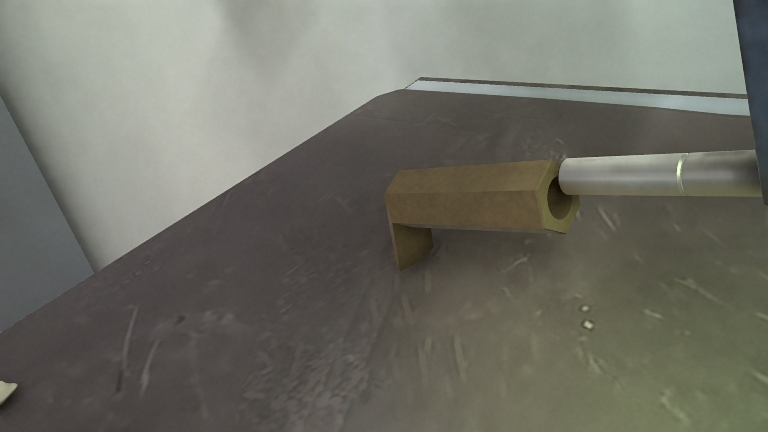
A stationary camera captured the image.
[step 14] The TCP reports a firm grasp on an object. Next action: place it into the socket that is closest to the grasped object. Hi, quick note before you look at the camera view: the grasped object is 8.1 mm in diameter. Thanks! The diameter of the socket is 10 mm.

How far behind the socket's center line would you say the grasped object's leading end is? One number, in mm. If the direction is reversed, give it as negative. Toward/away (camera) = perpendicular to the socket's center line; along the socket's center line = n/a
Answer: -0.1
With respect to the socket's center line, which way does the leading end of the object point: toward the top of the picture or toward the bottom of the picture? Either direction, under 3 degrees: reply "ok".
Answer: ok
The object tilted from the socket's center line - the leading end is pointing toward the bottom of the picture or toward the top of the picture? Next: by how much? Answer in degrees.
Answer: Up, 1 degree
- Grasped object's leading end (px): (565, 176)
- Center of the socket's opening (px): (560, 197)
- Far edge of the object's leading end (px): (575, 176)
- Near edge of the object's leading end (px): (555, 176)
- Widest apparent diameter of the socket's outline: 44 px
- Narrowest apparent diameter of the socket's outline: 25 px
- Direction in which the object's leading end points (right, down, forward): [-0.65, -0.04, 0.76]
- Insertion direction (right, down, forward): [-0.65, -0.02, 0.76]
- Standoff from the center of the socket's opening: 1.6 mm
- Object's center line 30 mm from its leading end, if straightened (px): (715, 170)
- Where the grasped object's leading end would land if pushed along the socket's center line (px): (559, 176)
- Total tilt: 1 degree
